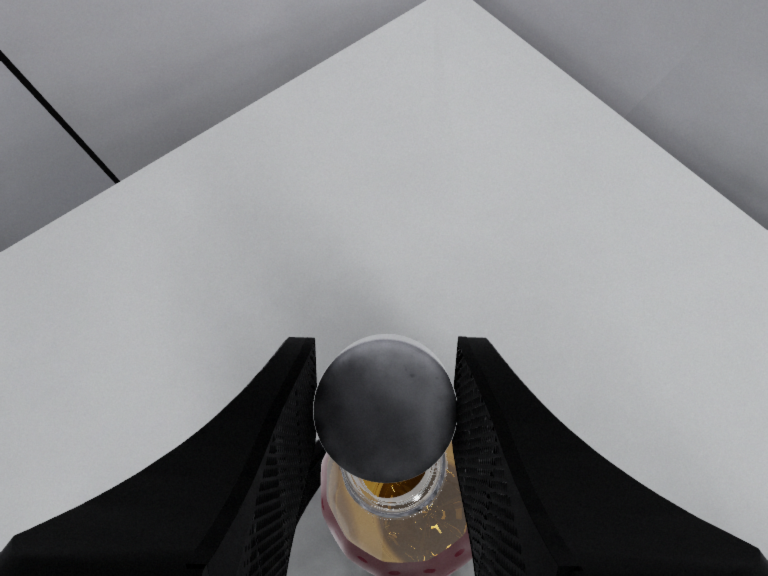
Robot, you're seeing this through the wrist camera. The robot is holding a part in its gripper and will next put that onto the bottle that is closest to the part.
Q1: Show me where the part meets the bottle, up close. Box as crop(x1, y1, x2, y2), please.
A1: crop(270, 300, 540, 570)
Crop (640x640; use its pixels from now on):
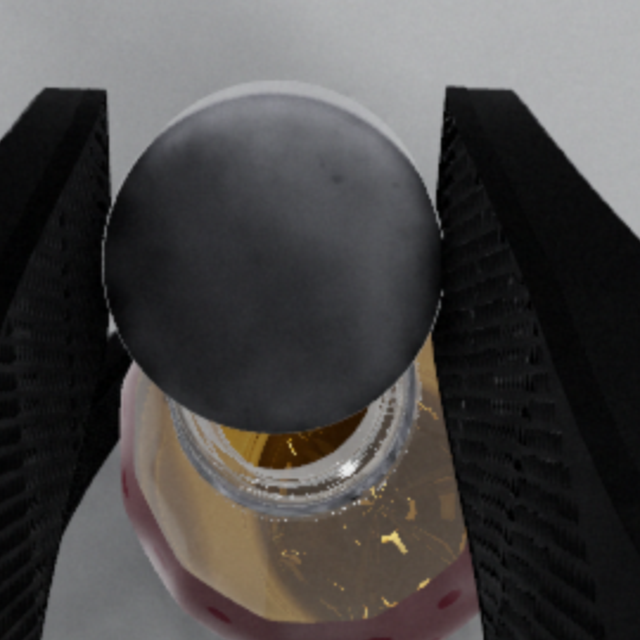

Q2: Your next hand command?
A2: Swing the part's rear end 4 degrees left and 26 degrees up in the image, pivoting on its bottom. Move the part 2.7 mm left and 7.4 mm down in the image. Then slide it straight on.

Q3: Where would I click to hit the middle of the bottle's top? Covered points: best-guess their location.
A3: (279, 360)

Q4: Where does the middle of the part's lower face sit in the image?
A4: (276, 236)

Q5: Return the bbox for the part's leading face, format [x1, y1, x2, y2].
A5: [121, 79, 434, 392]

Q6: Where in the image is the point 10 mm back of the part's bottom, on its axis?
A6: (273, 259)

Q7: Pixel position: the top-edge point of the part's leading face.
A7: (273, 79)

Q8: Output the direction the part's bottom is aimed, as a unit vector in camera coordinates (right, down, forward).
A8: [0.04, -0.01, 1.00]

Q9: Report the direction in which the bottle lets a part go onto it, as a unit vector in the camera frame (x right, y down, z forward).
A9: [0.12, 0.43, 0.89]

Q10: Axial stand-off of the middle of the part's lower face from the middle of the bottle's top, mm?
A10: Unclear when looking along the axis: roughly 14 to 31 mm. A side view would settle it.

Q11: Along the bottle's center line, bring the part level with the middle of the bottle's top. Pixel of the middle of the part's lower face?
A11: (303, 292)

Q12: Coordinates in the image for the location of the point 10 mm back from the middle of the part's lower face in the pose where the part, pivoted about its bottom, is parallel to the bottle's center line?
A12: (263, 208)
